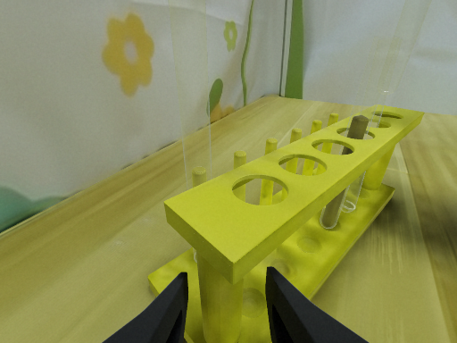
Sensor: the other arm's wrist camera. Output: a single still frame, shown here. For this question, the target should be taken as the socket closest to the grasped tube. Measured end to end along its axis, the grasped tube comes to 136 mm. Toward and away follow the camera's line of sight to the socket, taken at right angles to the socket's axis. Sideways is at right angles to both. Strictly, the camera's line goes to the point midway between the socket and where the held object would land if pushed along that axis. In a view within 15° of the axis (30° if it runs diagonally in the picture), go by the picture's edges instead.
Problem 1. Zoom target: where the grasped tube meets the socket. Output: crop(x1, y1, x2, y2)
crop(300, 30, 440, 170)
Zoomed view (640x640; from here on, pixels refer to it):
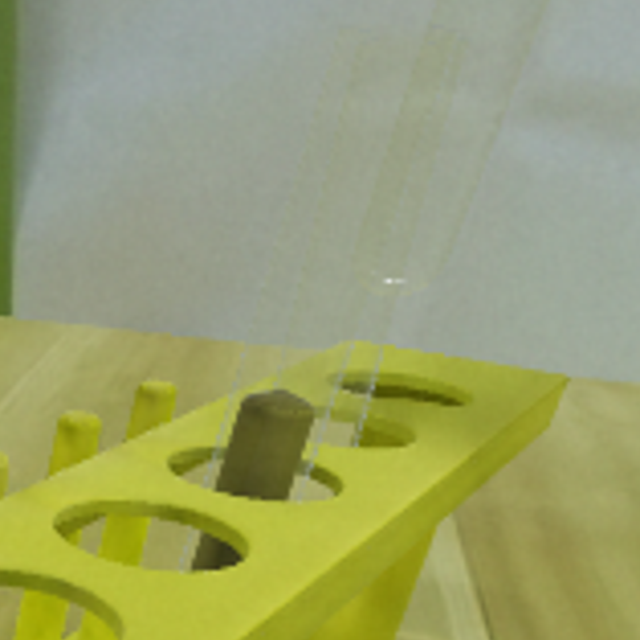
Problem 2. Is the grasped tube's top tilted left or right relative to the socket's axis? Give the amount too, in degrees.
right, 2°
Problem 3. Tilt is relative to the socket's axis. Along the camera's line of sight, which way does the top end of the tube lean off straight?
Toward the camera
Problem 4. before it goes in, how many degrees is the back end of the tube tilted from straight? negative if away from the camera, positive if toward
+6°
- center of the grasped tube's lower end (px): [385, 295]
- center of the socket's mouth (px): [398, 387]
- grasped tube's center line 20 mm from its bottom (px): [429, 172]
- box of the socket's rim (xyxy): [325, 370, 474, 406]
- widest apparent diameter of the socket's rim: 151 px
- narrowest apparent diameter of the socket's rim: 30 px
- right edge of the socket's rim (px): [475, 398]
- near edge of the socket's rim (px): [393, 403]
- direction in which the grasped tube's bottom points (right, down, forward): [0.03, 0.81, 0.58]
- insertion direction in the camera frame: [0.00, 0.87, 0.49]
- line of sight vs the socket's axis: 77°
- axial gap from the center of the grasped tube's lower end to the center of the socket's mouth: 0.015 m
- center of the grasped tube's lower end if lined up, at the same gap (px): [427, 299]
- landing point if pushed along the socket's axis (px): [357, 382]
